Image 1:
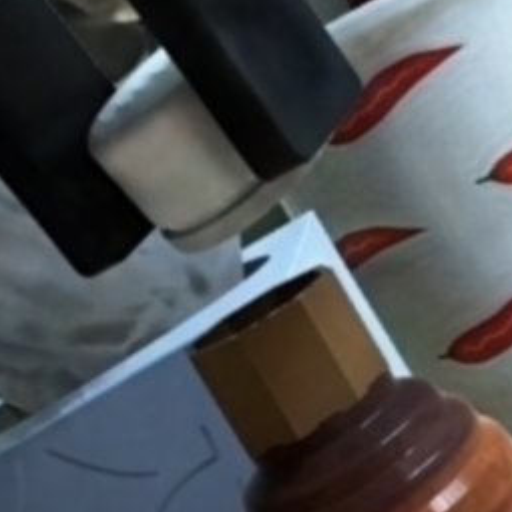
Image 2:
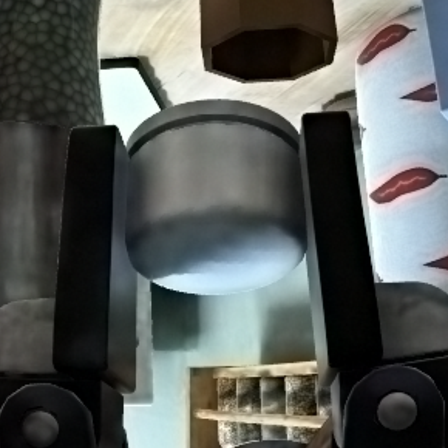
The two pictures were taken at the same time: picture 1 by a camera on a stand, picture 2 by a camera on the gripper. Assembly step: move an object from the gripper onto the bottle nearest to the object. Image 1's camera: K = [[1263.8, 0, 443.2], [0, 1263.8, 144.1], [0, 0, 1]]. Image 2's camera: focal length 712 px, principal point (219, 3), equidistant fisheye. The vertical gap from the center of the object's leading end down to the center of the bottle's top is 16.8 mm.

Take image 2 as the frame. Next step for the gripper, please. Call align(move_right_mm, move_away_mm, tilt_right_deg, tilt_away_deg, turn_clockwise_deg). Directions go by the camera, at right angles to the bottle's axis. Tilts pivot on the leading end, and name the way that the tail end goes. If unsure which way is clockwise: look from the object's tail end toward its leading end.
align(10.3, -2.8, -1, 20, 0)
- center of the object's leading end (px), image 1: (257, 173)
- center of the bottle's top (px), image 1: (256, 309)
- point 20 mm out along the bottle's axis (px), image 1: (183, 187)
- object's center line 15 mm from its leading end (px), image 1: (183, 95)
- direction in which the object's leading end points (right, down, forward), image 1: [0.61, 0.70, 0.39]
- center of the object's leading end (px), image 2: (214, 157)
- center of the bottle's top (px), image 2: (269, 55)
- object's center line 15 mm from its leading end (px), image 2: (216, 234)
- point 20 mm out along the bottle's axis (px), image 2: (277, 167)
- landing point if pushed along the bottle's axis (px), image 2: (211, 66)
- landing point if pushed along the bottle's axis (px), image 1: (319, 276)
